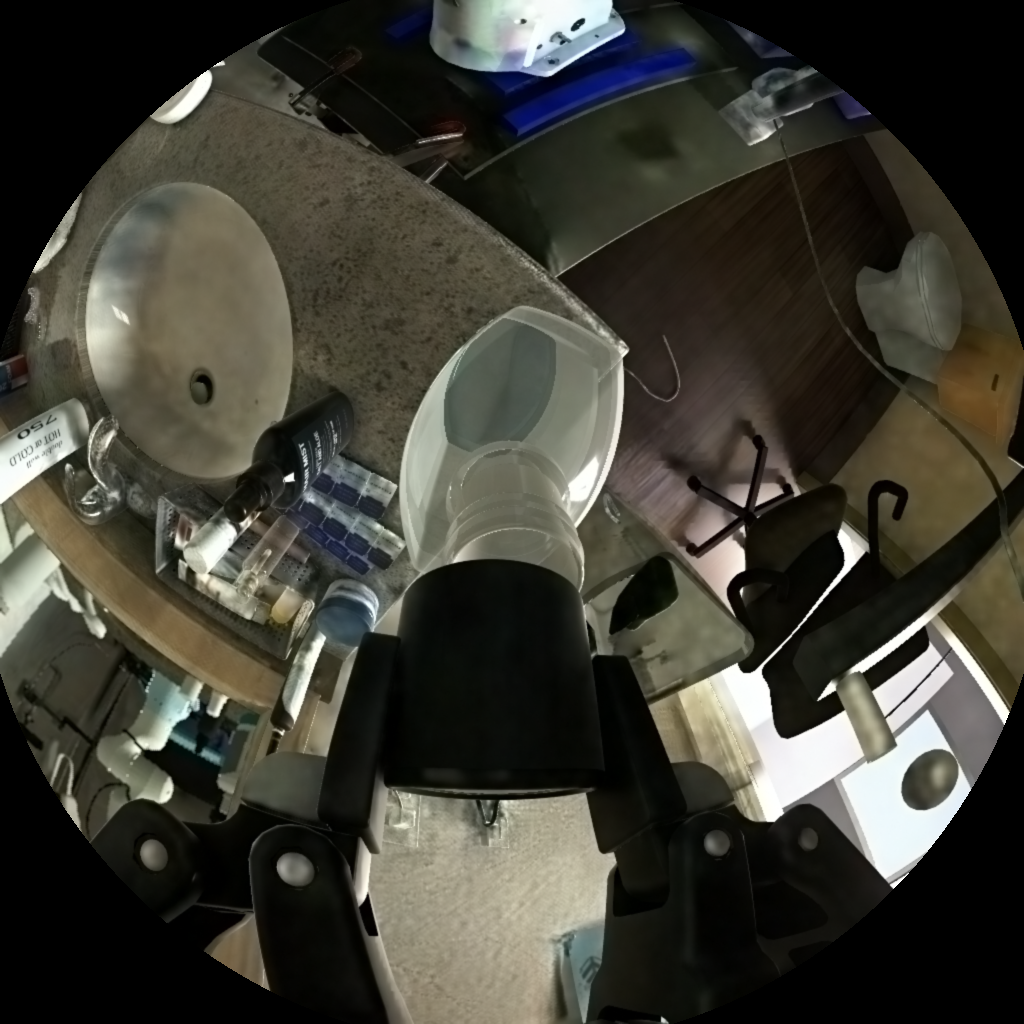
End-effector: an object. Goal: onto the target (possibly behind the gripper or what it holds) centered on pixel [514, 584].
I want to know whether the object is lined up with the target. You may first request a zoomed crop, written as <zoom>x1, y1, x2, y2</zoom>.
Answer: <zoom>300, 440, 680, 820</zoom>
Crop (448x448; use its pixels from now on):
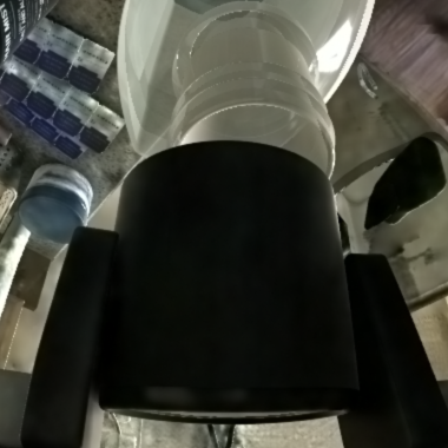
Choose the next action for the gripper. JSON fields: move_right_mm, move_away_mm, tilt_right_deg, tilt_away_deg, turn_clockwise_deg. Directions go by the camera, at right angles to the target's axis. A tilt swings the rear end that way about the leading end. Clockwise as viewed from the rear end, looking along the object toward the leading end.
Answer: {"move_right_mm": 5.6, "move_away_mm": -2.5, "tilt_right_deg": 2, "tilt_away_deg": -12, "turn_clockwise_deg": 0}
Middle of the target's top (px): (253, 169)
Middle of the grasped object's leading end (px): (227, 205)
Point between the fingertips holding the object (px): (225, 274)
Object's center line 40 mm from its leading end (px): (226, 415)
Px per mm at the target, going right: 4.9
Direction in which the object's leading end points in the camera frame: [-0.02, -0.68, 0.73]
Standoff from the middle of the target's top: 7.3 mm
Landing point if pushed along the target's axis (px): (226, 180)
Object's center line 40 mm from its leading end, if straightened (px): (233, 405)
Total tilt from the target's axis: 13°
